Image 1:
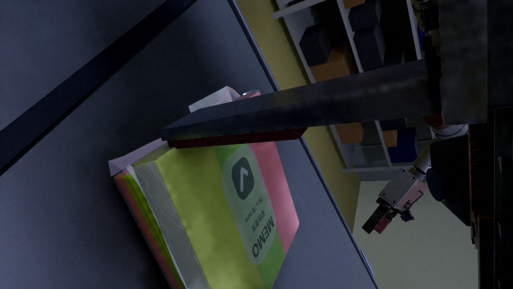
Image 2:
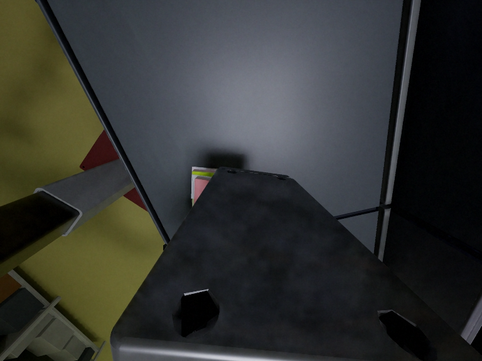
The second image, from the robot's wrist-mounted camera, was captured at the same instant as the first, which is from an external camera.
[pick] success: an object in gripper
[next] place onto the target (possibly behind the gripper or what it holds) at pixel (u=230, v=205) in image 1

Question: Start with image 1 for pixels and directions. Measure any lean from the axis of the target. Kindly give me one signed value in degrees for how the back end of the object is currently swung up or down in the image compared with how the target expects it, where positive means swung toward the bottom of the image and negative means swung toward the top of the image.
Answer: -3°
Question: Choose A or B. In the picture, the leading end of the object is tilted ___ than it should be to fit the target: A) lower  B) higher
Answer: A
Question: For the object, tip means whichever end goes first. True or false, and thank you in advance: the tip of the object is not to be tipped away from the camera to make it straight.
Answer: False
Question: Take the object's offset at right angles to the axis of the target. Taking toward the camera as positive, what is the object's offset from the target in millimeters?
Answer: 7 mm
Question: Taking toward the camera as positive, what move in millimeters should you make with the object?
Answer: -7 mm
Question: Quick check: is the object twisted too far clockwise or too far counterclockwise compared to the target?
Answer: clockwise
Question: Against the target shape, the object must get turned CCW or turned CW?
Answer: CCW
